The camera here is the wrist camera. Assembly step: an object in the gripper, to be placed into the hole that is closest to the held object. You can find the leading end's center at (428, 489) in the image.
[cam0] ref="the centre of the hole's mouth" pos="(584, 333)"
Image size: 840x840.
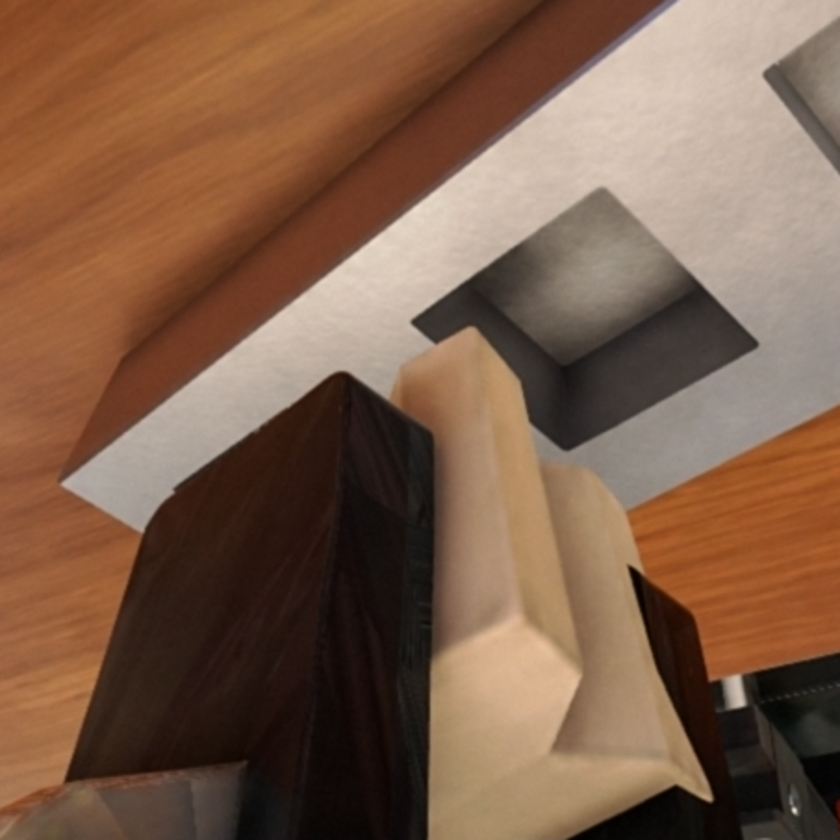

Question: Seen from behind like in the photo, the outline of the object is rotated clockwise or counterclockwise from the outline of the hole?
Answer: clockwise

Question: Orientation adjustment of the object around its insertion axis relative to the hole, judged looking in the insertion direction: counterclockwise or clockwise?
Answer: counterclockwise

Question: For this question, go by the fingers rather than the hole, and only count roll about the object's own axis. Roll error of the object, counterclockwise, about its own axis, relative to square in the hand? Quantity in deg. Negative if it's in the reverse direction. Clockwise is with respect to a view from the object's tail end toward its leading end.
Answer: -11.5
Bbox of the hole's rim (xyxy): [407, 181, 761, 454]
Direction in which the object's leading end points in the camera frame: [-0.10, -0.56, 0.82]
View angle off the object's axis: 45.7 deg

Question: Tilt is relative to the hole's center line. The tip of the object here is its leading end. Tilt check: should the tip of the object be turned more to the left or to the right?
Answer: right

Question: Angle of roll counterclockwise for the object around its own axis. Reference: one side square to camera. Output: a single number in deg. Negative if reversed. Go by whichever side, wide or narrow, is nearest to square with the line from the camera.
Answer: +30.3

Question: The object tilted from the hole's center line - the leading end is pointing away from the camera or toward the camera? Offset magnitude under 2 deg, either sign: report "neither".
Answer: Away

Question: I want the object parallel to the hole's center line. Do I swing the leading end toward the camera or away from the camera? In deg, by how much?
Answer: Toward, 4.2 deg
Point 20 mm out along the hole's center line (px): (591, 480)
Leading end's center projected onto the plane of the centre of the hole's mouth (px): (454, 286)

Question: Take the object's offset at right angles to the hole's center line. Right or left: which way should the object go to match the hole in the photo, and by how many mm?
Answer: Right, 14 mm

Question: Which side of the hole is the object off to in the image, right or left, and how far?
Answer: Left, 14 mm

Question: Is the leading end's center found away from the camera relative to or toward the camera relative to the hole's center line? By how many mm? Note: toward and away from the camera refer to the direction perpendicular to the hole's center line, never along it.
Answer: Toward, 6 mm

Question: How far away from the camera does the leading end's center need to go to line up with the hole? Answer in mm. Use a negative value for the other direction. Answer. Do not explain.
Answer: +6
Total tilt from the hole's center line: 9.7 deg
